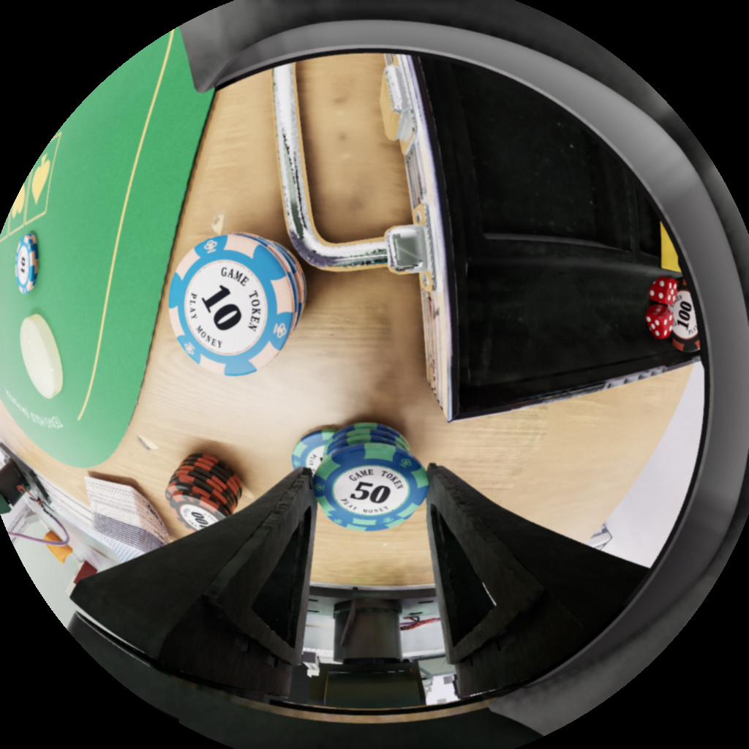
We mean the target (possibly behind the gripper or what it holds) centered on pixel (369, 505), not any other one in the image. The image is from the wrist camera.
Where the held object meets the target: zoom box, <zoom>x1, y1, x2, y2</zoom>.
<zoom>260, 360, 490, 590</zoom>
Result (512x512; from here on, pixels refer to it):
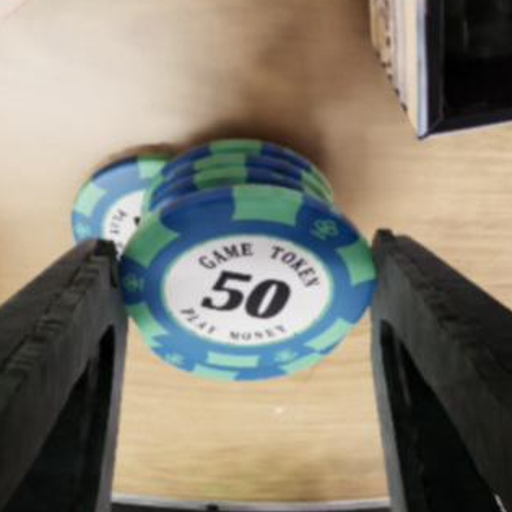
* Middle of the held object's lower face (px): [246, 280]
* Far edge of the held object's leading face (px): [249, 354]
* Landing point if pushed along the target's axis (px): [246, 261]
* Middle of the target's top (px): [244, 324]
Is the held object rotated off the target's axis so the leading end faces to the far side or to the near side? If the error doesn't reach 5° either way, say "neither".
neither
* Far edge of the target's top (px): [246, 383]
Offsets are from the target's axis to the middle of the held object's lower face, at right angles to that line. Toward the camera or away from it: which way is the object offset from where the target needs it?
Toward
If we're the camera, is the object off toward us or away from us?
toward us
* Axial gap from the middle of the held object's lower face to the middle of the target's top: 4.3 mm
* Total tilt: 1°
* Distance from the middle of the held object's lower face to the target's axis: 16.6 mm
